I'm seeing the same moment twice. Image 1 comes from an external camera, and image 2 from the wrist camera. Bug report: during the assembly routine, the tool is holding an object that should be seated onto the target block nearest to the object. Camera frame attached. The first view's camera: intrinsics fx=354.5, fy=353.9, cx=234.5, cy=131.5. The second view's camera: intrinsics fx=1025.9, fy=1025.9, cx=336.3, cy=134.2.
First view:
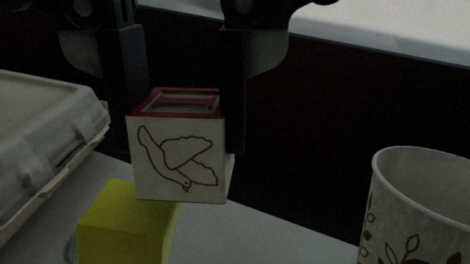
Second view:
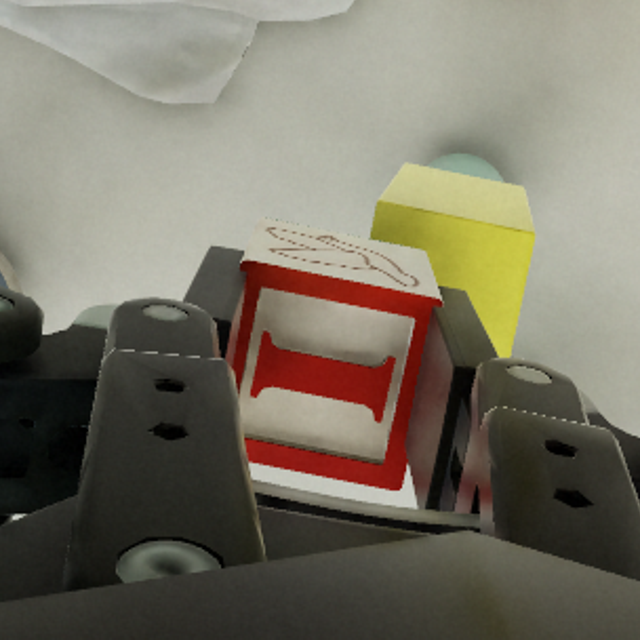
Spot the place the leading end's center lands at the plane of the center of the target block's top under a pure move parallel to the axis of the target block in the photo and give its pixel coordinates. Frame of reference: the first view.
x=187, y=204
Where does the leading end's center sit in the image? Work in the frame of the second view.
x=325, y=315
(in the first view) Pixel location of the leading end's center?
x=189, y=178
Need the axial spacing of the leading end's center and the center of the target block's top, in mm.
11.3 mm
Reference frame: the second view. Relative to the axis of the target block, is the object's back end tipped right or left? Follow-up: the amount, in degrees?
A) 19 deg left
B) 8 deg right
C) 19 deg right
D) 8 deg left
B
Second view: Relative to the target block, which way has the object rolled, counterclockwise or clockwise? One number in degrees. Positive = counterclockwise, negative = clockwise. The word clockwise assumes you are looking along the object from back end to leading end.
-1
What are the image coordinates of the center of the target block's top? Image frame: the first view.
x=134, y=204
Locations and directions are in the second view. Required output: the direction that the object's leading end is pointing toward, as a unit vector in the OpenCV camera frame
[0.01, -0.13, 0.99]
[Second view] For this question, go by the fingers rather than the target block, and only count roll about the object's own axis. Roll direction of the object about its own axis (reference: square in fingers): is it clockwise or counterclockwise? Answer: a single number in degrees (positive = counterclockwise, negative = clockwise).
-1
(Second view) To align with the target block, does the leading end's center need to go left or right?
Right
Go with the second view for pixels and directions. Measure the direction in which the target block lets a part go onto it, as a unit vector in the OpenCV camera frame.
[0.14, -0.09, 0.99]
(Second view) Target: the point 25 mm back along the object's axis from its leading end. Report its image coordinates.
x=323, y=365
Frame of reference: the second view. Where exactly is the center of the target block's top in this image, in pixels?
x=440, y=294
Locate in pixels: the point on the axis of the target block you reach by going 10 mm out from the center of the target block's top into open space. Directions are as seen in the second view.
x=437, y=308
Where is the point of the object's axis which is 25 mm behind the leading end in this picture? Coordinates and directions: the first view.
x=185, y=114
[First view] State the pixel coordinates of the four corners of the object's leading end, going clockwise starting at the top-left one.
x=161, y=158, x=234, y=161, x=225, y=204, x=135, y=199
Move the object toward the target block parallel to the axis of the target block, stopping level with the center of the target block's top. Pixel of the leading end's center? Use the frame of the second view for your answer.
x=335, y=299
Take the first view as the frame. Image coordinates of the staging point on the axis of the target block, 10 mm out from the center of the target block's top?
x=134, y=181
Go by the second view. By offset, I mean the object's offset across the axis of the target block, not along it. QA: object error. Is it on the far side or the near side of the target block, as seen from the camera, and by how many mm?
Far side, 7.9 mm
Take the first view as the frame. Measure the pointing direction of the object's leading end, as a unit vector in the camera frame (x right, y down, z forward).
[0.01, 0.92, 0.40]
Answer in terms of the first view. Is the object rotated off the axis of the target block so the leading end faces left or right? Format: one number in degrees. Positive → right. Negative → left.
8
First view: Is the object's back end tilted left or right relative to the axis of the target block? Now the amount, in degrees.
Left, 8 deg
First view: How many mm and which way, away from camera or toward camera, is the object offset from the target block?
0.7 mm away from the camera.
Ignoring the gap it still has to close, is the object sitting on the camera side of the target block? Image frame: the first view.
No
